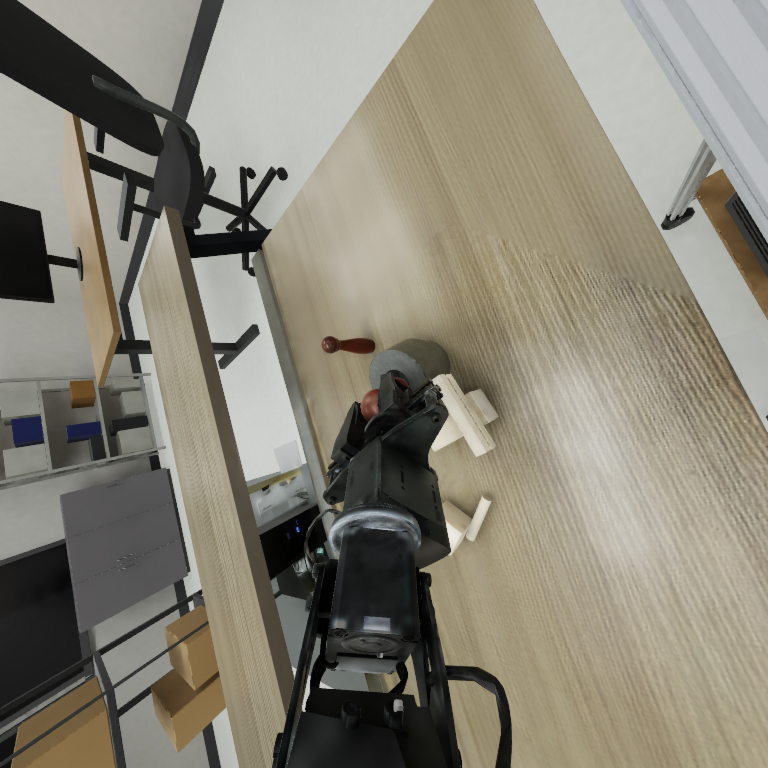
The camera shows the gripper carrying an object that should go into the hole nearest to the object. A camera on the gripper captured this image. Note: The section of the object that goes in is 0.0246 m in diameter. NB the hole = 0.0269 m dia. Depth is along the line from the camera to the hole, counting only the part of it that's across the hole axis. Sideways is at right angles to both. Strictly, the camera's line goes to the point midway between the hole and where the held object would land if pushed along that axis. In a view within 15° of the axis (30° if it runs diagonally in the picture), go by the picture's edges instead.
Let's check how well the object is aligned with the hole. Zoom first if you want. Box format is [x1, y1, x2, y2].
[310, 330, 450, 470]
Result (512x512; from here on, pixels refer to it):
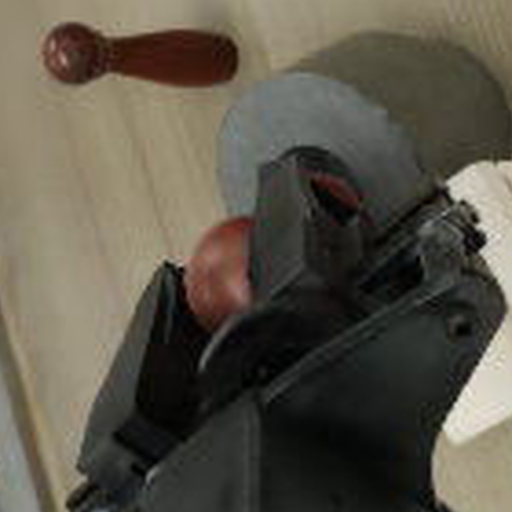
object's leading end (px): (320, 218)
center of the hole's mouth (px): (316, 195)
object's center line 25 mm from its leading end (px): (288, 248)
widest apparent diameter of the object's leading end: 94 px
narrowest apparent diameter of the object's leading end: 86 px
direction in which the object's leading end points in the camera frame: [0.33, -0.25, 0.91]
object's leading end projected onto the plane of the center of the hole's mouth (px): (334, 206)
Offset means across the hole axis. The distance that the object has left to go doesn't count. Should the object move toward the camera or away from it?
away
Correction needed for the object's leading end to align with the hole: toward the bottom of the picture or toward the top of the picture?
up
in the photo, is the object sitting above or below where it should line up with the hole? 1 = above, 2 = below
2
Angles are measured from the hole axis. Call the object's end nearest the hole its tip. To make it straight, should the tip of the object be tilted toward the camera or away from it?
The tip should be tilted 17.9° toward the camera.
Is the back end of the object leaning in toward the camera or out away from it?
toward
